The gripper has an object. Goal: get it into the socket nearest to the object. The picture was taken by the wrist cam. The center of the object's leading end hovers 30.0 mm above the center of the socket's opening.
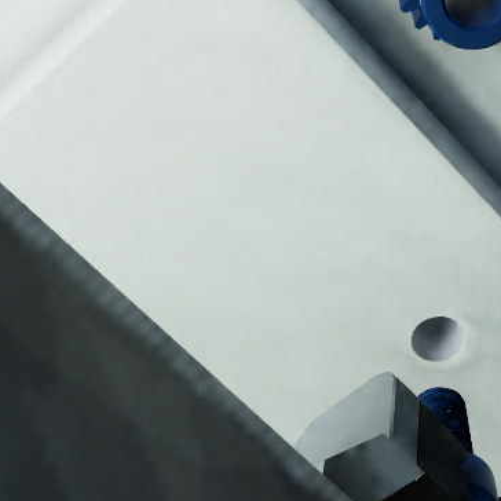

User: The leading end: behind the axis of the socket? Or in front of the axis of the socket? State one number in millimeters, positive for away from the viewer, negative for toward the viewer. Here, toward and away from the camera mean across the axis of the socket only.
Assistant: -8.5
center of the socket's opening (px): [438, 339]
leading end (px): [438, 407]
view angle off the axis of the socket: 34°
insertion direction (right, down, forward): [-0.11, -0.63, 0.77]
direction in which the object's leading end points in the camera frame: [-0.08, -0.57, 0.82]
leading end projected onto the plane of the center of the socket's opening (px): [420, 299]
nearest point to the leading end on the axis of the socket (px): [458, 449]
